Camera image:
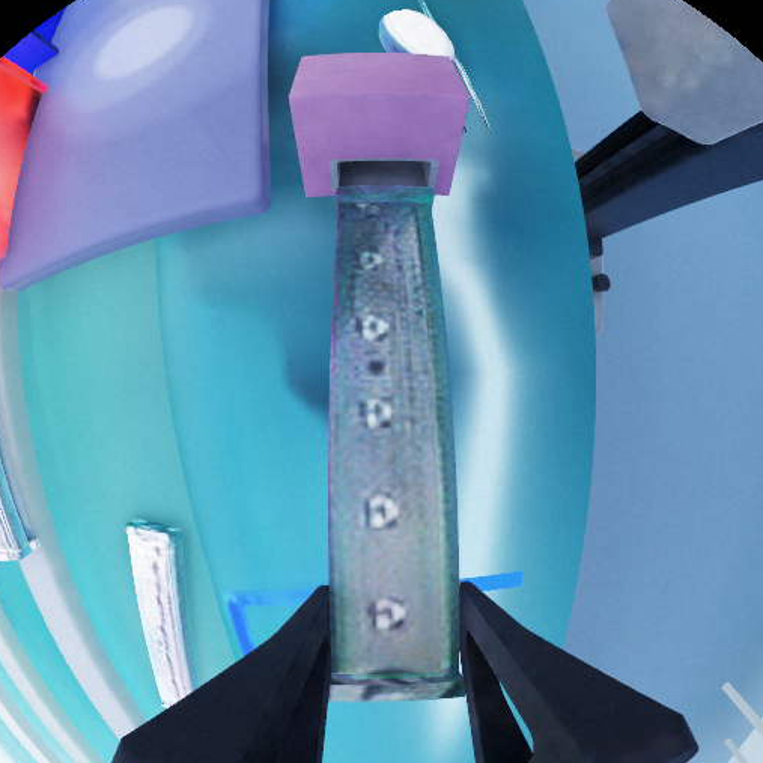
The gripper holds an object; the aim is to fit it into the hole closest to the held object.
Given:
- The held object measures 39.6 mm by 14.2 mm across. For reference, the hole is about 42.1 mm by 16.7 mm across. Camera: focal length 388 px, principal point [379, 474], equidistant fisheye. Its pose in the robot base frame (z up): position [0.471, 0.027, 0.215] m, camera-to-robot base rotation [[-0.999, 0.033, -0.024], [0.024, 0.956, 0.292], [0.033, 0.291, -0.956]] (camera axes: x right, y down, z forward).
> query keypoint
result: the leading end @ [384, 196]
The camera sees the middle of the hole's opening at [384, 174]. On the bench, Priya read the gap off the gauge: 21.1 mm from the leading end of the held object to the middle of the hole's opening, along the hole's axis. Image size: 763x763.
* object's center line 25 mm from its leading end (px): [386, 235]
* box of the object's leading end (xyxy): [336, 185, 433, 209]
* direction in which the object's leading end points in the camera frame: [-0.01, -0.99, 0.16]
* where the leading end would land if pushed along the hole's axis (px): [382, 169]
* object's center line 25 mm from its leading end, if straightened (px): [387, 235]
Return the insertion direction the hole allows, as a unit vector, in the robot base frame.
[0.00, -0.90, -0.44]
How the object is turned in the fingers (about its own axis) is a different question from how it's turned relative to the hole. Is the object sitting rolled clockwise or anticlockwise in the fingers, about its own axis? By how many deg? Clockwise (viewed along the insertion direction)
1° clockwise
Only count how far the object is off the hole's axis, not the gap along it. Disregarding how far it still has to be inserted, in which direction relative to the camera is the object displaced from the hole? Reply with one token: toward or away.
toward
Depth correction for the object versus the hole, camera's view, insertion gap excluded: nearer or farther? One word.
farther
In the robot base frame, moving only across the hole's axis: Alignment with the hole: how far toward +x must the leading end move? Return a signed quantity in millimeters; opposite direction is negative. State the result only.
-1
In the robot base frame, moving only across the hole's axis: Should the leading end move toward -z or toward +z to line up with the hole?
-z
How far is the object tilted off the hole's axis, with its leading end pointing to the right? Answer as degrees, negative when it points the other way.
1
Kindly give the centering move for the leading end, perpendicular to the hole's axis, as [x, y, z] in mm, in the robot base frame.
[-0.6, 1.2, -2.5]
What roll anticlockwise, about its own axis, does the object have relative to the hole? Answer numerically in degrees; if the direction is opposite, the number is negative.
0
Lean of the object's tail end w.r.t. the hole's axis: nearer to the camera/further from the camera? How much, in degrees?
0°
